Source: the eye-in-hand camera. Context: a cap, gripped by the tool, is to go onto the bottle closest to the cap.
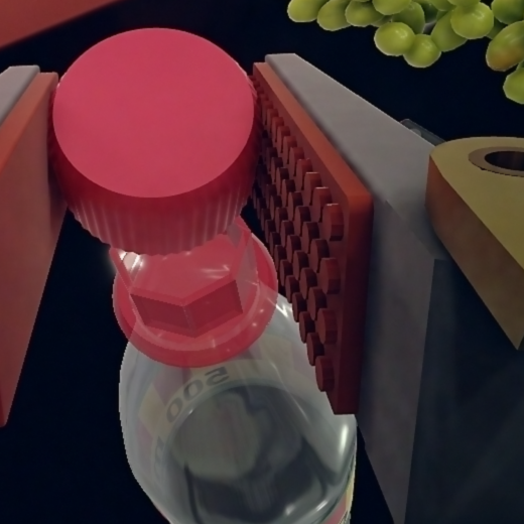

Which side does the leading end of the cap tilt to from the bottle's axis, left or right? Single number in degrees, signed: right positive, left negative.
-6.7
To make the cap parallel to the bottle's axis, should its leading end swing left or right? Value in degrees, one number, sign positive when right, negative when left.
6.7
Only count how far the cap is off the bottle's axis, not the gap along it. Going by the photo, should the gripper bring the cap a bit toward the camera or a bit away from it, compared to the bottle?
A bit toward the camera, 2.3 mm.
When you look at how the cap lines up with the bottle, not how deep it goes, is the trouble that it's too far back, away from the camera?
Yes
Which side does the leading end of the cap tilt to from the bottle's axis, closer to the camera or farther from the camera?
farther
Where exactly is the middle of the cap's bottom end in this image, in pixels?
(156, 164)
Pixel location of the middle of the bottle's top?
(178, 241)
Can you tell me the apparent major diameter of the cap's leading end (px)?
196 px
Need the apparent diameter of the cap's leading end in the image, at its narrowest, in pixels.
172 px
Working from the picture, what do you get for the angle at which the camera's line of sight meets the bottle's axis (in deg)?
33.6°
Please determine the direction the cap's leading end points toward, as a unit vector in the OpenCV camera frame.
[0.05, 0.45, 0.89]
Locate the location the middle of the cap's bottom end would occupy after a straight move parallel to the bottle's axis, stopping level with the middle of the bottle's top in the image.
(177, 230)
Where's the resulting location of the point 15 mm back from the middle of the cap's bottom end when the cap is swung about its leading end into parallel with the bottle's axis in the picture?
(134, 97)
